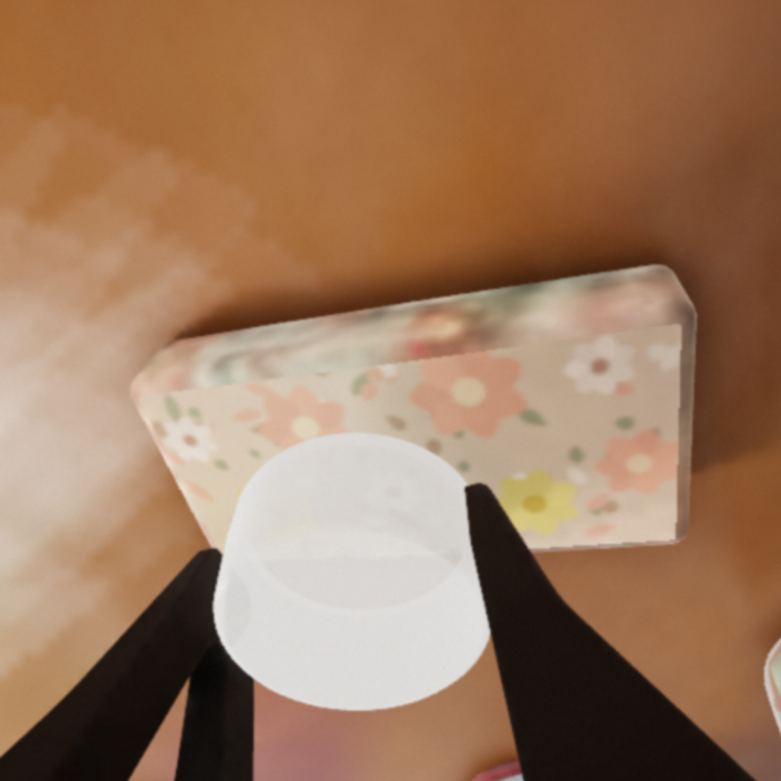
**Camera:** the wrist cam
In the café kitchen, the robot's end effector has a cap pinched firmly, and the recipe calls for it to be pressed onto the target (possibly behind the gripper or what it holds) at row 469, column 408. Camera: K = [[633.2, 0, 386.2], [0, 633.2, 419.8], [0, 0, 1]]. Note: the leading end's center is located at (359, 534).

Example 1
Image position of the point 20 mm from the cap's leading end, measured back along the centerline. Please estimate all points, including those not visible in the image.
(353, 624)
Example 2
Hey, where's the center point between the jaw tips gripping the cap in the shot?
(349, 541)
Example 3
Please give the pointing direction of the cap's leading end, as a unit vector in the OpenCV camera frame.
[0.01, -0.53, 0.85]
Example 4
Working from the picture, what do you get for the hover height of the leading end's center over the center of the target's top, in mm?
19.3 mm
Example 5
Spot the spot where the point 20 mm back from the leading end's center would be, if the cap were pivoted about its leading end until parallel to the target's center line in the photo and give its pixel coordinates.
(335, 628)
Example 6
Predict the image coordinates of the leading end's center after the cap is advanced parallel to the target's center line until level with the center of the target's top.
(376, 466)
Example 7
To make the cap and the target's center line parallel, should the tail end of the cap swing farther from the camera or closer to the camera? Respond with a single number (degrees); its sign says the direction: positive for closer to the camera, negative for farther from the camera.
-5
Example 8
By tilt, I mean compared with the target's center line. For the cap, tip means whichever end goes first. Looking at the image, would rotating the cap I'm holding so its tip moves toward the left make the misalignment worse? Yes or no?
Yes
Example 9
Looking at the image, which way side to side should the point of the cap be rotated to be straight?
Right
